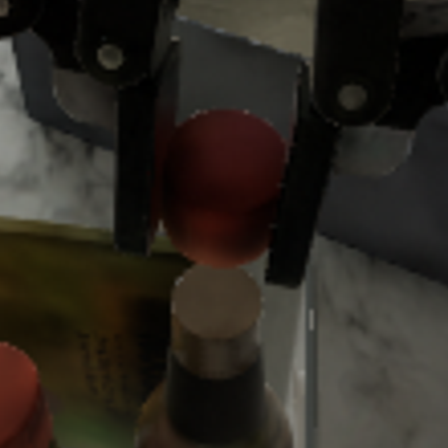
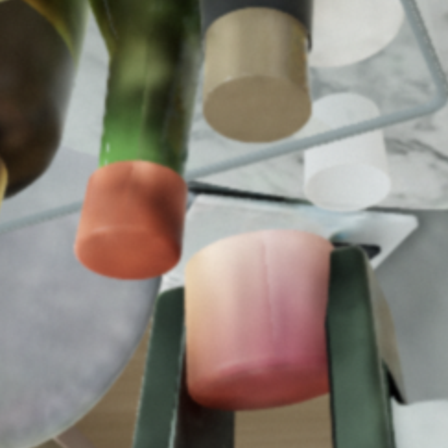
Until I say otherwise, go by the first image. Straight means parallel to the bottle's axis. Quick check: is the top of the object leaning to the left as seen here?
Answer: No.
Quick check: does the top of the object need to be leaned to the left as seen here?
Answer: Yes.
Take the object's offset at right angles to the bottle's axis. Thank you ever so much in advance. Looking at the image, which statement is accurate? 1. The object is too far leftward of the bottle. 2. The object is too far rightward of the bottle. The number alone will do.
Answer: 2
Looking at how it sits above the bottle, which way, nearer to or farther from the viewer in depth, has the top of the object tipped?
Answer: Toward the viewer
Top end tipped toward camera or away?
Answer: toward
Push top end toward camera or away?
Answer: away
